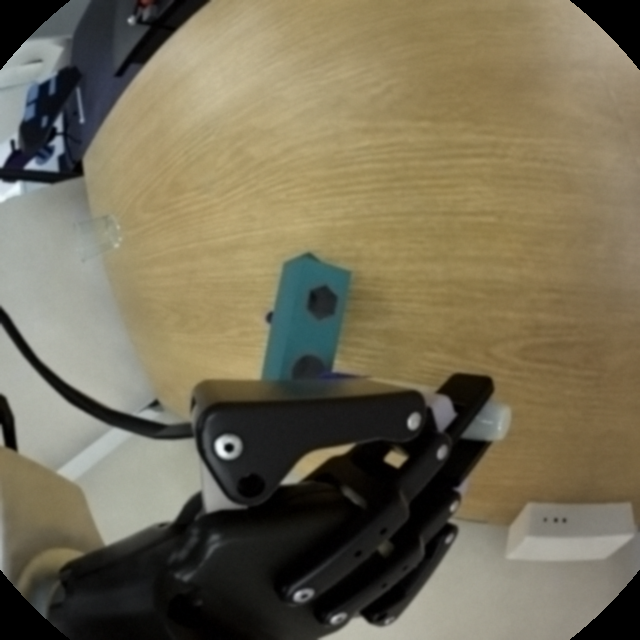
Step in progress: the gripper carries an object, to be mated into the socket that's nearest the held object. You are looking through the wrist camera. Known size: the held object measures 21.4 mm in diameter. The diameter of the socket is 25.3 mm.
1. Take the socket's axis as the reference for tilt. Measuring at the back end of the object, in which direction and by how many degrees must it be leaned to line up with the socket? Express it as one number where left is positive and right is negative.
+7°
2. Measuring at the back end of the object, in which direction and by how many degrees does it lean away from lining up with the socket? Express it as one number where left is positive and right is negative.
-7°
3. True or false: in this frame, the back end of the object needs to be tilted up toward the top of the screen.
False
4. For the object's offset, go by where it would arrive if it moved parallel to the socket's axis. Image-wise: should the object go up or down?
Up
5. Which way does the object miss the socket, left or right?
right
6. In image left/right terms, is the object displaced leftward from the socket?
No
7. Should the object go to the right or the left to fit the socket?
It should go to the left.
